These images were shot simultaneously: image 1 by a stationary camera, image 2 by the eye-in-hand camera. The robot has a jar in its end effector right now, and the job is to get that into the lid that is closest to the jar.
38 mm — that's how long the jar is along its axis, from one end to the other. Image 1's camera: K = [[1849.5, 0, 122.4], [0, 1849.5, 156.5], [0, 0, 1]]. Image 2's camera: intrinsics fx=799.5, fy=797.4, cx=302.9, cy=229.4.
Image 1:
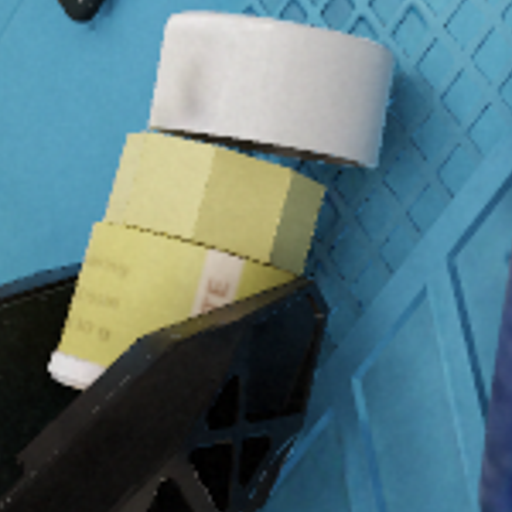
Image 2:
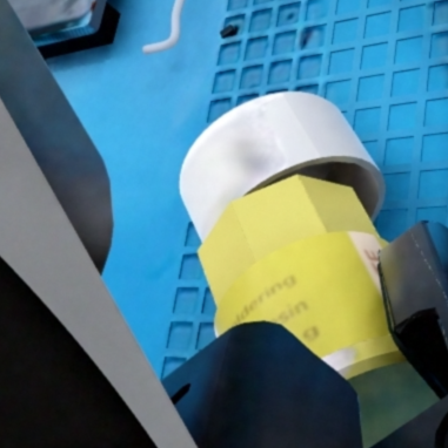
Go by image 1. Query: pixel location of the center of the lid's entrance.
(262, 147)
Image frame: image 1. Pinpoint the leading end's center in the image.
(226, 160)
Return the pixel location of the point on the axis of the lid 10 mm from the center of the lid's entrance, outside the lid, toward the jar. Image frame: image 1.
(250, 213)
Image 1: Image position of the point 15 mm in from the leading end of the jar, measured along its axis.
(199, 256)
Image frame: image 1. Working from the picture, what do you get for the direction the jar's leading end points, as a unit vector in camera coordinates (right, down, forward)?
[0.27, -0.96, 0.09]
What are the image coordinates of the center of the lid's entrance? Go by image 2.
(300, 225)
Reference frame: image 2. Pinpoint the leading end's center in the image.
(282, 239)
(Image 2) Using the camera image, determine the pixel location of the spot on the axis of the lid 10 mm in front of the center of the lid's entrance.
(323, 267)
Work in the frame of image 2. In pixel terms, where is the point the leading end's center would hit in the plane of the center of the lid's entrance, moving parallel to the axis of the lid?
(276, 227)
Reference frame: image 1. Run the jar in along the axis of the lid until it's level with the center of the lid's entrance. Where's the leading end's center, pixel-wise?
(229, 142)
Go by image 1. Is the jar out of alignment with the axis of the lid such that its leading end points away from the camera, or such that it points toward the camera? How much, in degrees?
4° away
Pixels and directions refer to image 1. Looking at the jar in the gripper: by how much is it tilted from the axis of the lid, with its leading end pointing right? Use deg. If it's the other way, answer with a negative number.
6
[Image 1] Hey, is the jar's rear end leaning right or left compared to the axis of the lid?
Left
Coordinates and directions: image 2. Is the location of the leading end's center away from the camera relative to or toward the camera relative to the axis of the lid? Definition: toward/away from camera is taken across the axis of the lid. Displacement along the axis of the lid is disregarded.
Toward
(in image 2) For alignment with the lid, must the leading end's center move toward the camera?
No
